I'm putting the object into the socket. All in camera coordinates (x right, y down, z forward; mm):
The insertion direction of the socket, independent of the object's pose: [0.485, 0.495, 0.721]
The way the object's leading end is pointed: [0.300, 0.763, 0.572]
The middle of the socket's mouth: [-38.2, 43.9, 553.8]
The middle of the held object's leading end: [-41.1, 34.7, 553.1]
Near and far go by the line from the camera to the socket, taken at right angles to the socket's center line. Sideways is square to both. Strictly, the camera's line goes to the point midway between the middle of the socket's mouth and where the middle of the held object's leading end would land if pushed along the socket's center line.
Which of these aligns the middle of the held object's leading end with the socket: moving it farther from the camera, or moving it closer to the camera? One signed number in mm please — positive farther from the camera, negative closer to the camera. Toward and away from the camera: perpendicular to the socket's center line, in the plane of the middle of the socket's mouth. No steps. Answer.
-5.0

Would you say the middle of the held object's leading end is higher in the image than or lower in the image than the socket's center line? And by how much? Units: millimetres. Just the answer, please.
Higher, 5.1 mm

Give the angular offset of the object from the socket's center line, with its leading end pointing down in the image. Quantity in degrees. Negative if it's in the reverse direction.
20
